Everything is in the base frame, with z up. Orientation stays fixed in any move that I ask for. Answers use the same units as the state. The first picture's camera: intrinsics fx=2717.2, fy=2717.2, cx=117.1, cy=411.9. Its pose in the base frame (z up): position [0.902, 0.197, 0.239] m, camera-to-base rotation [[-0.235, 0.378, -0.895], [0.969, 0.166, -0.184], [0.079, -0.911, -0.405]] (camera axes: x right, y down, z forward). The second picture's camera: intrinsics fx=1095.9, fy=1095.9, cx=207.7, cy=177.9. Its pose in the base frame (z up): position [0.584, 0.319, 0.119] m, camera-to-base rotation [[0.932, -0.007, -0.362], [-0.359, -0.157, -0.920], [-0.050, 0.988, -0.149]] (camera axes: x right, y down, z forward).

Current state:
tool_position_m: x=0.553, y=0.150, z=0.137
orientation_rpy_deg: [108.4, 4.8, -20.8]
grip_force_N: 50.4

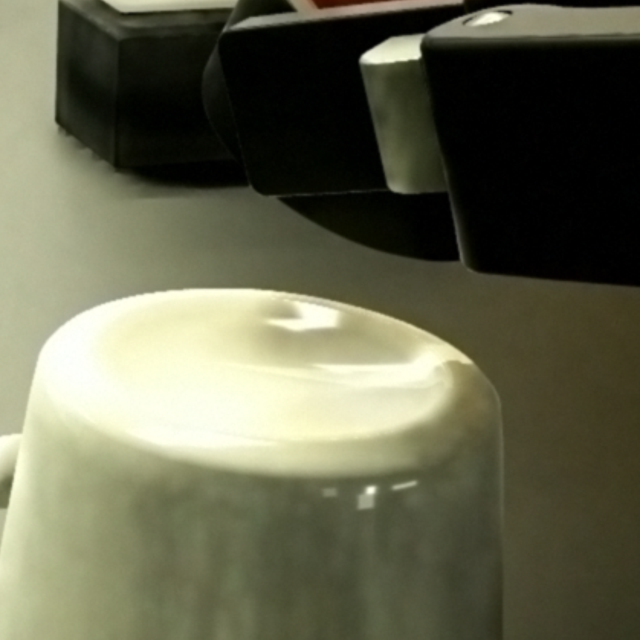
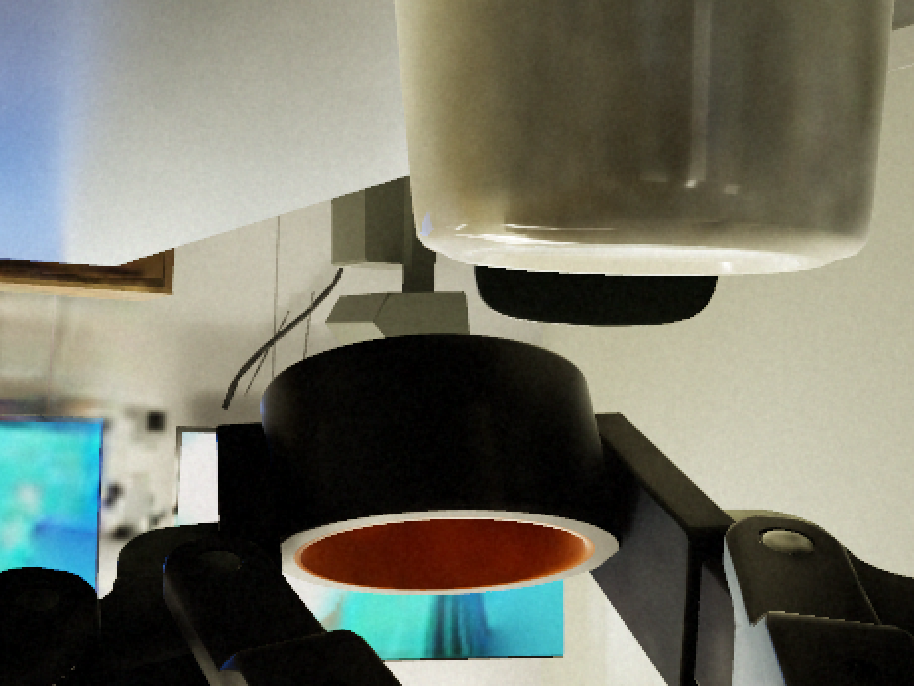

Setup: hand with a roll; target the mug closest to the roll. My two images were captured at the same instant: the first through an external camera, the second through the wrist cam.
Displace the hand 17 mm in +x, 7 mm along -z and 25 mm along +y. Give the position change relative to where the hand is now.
x=0.017, y=0.025, z=-0.007
